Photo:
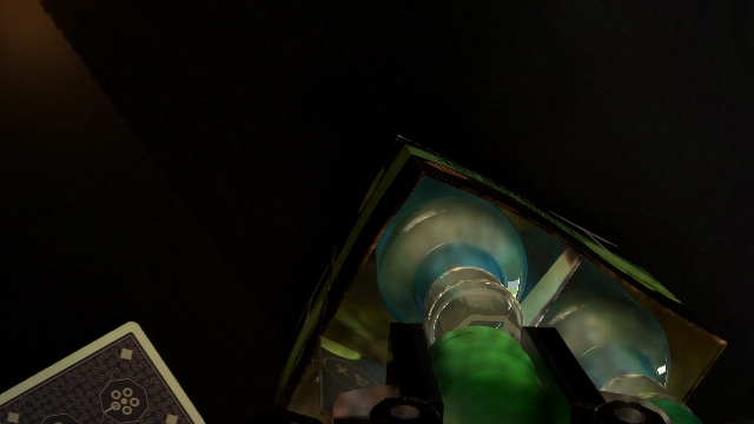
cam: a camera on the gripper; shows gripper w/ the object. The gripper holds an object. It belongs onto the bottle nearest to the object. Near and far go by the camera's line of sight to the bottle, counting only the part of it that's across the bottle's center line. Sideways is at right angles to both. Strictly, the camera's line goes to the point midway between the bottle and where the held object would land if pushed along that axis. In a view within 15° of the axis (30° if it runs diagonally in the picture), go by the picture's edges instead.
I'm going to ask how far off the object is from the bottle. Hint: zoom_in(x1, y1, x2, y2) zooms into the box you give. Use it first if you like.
zoom_in(380, 224, 580, 424)
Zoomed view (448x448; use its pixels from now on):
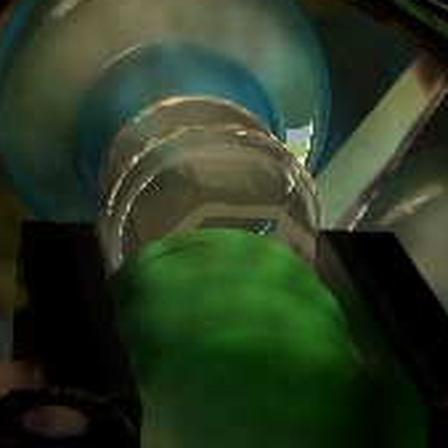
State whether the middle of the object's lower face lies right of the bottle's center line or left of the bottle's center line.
Left
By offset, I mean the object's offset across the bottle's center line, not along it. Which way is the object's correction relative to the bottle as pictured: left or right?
Right
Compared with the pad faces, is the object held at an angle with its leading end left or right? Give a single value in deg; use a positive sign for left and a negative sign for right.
0
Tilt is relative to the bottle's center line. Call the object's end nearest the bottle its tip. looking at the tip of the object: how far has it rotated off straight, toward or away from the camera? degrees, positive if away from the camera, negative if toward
-5°
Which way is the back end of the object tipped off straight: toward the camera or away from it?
The back end is tipped away from the camera.
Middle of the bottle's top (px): [235, 292]
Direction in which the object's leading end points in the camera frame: [-0.04, -0.29, 0.96]
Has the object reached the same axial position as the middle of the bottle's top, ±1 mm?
No
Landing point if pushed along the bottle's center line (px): [195, 302]
